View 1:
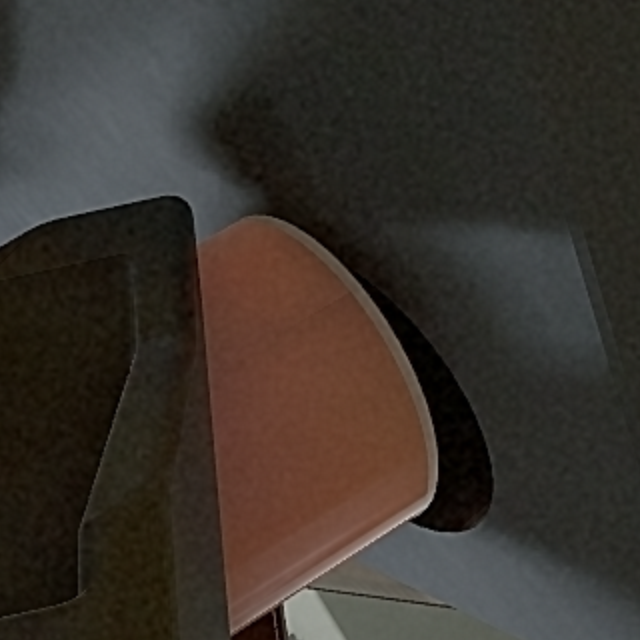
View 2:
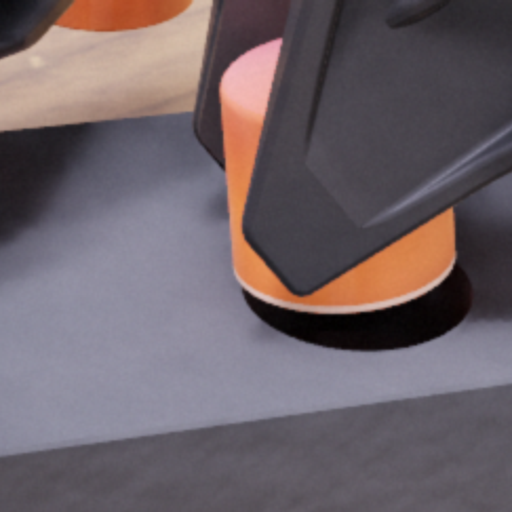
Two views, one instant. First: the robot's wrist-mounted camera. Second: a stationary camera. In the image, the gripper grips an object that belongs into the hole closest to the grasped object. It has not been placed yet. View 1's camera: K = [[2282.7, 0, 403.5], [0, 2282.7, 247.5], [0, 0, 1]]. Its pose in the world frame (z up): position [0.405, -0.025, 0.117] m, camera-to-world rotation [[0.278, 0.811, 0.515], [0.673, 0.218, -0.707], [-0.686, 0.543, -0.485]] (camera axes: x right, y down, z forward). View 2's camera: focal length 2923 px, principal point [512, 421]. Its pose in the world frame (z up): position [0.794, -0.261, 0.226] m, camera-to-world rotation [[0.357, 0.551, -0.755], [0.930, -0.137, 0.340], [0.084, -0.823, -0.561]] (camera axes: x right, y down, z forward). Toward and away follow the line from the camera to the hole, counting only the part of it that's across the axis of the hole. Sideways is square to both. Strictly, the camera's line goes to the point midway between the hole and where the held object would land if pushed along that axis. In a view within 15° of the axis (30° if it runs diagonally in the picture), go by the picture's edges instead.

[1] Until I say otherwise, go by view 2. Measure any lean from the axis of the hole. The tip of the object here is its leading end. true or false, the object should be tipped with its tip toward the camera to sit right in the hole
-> false
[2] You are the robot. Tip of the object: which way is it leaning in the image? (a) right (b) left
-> a
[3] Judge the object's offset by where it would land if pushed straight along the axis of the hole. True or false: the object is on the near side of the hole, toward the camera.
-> False
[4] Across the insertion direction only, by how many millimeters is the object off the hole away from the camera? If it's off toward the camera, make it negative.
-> +3.1 mm
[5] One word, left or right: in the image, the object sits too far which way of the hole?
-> left
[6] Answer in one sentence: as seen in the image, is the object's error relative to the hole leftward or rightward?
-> Its error is leftward.
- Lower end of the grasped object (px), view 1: [327, 368]
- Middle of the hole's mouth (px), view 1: [361, 390]
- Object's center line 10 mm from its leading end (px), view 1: [227, 429]
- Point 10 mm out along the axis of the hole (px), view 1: [273, 463]
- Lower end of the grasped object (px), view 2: [344, 260]
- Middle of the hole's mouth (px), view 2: [357, 287]
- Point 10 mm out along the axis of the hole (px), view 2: [362, 217]
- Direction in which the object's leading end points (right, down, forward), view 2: [0.03, 0.85, 0.52]
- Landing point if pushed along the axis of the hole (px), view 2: [343, 273]
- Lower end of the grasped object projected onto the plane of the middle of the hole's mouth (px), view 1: [344, 354]
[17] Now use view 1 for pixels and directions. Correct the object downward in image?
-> Yes
